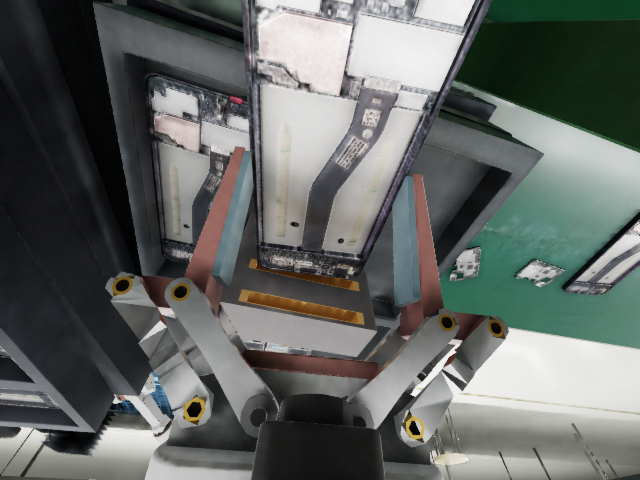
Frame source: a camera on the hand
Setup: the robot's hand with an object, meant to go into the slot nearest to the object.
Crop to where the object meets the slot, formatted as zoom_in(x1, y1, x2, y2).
zoom_in(110, 0, 500, 390)
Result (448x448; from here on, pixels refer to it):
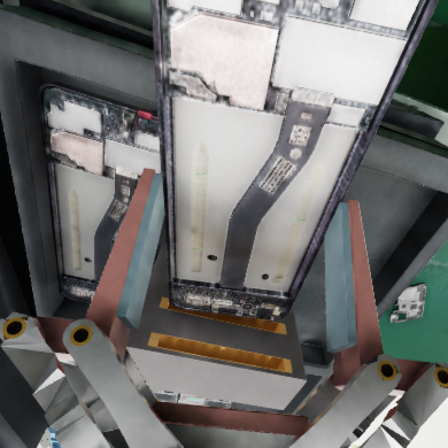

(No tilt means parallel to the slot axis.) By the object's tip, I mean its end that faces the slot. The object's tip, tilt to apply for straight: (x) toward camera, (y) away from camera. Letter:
x

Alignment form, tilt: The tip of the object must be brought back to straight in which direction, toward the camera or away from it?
The tip must be brought back 12° toward the camera.

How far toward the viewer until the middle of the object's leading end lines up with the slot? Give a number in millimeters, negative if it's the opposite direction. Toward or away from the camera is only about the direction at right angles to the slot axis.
0.0
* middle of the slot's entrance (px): (225, 316)
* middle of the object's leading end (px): (228, 310)
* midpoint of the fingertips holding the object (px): (252, 182)
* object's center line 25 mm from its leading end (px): (233, 287)
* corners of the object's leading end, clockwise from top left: (178, 300), (277, 312), (277, 321), (176, 309)
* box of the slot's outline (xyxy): [166, 299, 280, 333]
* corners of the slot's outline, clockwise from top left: (169, 299), (278, 323), (280, 333), (166, 308)
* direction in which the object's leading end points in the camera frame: [-0.15, 0.65, 0.75]
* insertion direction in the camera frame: [-0.30, 0.74, 0.60]
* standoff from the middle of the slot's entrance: 5.6 mm
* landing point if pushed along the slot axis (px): (225, 316)
